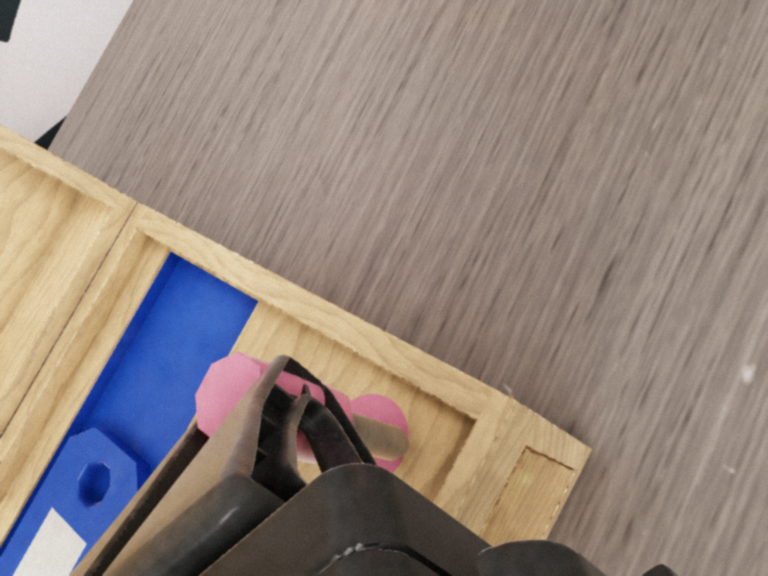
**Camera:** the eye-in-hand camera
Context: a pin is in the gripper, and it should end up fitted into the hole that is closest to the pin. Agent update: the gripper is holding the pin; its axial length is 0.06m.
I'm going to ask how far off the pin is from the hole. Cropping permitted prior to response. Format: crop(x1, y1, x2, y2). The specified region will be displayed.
crop(310, 330, 520, 540)
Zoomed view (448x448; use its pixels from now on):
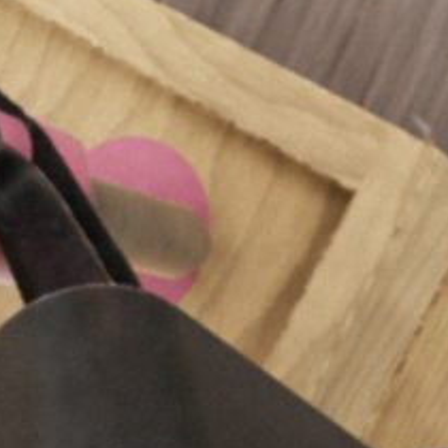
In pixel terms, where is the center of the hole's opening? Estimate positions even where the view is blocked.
(124, 230)
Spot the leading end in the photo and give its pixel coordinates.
(192, 246)
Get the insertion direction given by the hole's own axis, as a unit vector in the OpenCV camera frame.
[0.45, 0.32, 0.83]
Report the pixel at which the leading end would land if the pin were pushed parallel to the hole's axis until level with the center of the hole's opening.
(198, 248)
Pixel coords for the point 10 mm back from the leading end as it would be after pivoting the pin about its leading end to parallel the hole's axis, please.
(151, 233)
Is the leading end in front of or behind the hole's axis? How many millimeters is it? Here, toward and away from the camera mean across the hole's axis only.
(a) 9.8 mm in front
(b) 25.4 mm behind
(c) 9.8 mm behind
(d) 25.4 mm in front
a
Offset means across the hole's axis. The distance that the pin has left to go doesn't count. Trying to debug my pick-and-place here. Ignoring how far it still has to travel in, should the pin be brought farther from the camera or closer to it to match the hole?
Farther
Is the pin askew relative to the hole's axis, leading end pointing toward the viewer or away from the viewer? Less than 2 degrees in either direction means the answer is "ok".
Toward
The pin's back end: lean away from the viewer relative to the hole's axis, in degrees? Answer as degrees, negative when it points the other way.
3.9
